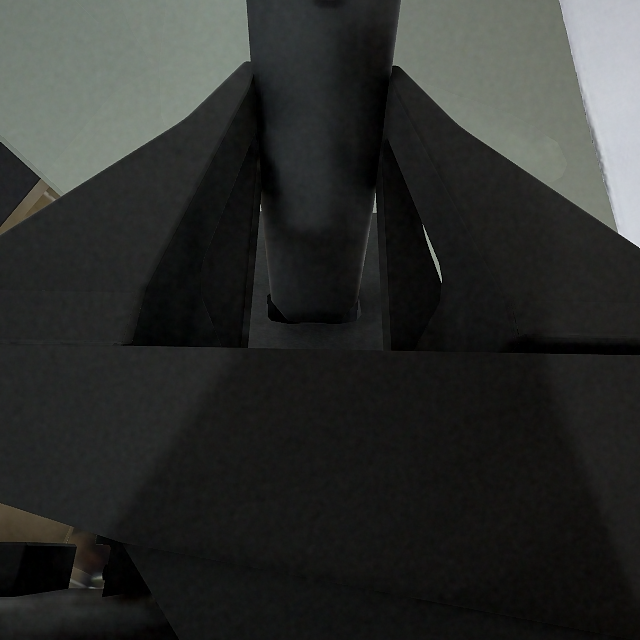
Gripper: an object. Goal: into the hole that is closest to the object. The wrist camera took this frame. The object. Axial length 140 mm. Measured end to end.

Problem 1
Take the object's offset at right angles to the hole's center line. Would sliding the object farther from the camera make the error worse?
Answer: No
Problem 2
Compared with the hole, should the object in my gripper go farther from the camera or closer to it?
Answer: It should go farther from the camera.
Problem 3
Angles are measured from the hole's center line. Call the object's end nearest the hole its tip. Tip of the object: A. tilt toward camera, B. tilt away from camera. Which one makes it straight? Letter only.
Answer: A
